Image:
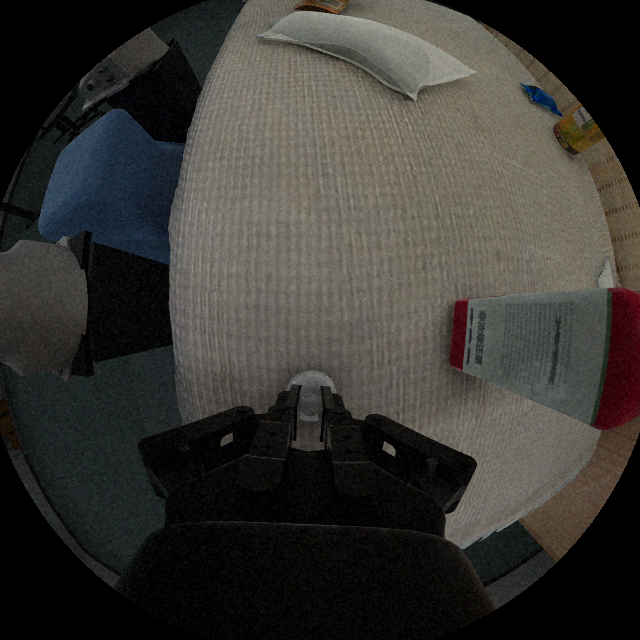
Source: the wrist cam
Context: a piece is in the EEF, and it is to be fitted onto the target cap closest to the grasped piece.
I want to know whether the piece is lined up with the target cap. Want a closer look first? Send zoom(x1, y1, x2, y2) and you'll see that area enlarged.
zoom(240, 340, 340, 440)
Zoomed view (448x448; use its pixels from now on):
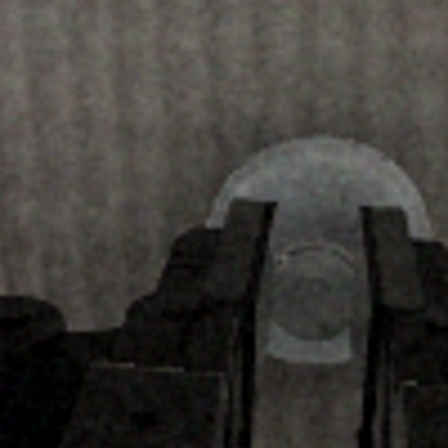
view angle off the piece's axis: 31 deg
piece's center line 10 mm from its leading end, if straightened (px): (313, 300)
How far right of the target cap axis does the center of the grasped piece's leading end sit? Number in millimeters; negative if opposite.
-0.1
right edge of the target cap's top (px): (431, 275)
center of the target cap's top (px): (316, 266)
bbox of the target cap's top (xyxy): [204, 159, 431, 367]
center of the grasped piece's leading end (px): (315, 275)
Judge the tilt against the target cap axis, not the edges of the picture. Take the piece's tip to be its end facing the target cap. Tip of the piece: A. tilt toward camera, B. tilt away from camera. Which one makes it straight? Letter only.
B
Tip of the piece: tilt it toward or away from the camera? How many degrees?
Away, 9°
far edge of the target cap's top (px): (307, 366)
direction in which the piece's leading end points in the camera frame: [0.00, -0.19, 0.98]
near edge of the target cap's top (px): (326, 157)
